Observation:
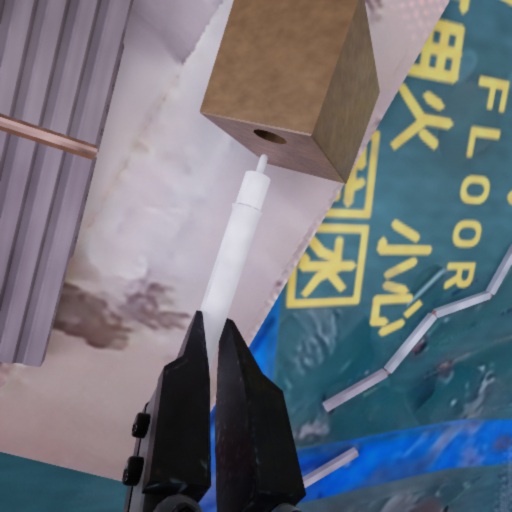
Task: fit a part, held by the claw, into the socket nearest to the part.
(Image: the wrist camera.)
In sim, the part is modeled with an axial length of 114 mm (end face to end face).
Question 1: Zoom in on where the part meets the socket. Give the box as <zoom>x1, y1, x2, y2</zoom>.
<zoom>160, 80, 350, 270</zoom>
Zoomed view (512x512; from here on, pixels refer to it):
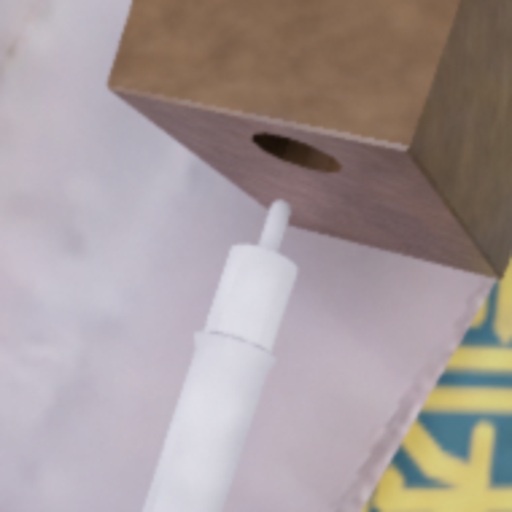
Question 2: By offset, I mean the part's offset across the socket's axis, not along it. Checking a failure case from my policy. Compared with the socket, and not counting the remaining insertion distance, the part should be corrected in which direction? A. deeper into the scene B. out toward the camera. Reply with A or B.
B
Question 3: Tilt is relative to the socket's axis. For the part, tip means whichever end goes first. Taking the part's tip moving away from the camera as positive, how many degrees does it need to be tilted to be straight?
-9°
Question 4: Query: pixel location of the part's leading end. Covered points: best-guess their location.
x=283, y=201
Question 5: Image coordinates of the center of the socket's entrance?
x=296, y=153
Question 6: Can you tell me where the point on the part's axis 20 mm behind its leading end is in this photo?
x=238, y=339
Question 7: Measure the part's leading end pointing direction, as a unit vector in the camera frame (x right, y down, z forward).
[0.31, -0.95, 0.05]
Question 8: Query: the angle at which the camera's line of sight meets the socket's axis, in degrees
77
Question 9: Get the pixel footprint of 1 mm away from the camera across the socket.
1.9
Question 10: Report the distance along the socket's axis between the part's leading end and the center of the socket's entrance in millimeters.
5.3 mm
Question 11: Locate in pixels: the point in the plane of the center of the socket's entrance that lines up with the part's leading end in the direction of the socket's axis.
x=296, y=162
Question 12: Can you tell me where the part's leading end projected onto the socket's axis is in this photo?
x=283, y=193
